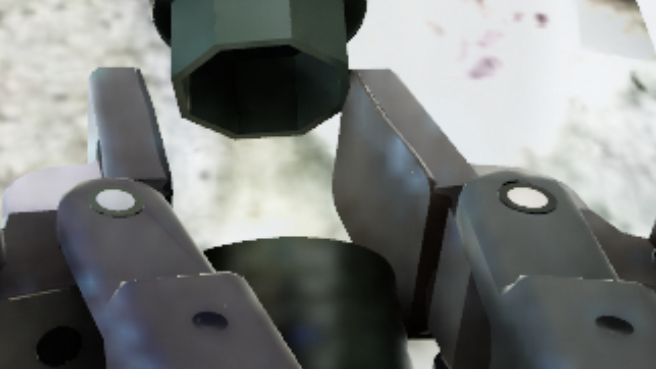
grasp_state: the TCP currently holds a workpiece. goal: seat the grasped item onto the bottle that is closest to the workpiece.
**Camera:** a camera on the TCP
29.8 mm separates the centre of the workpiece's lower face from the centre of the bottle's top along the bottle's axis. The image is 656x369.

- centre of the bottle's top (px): x=261, y=92
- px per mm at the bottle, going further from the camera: 4.0
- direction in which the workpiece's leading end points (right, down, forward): [-0.02, -0.84, 0.54]
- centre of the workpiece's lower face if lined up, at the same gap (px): x=269, y=288
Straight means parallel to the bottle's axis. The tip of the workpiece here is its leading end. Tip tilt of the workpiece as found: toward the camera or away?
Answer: As found, the tip is tilted 3° toward the camera.
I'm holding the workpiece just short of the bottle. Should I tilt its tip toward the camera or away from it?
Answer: Away from the camera.
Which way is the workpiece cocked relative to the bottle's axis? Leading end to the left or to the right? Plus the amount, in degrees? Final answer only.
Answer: left, 5°
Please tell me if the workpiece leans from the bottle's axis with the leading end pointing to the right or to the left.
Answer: left
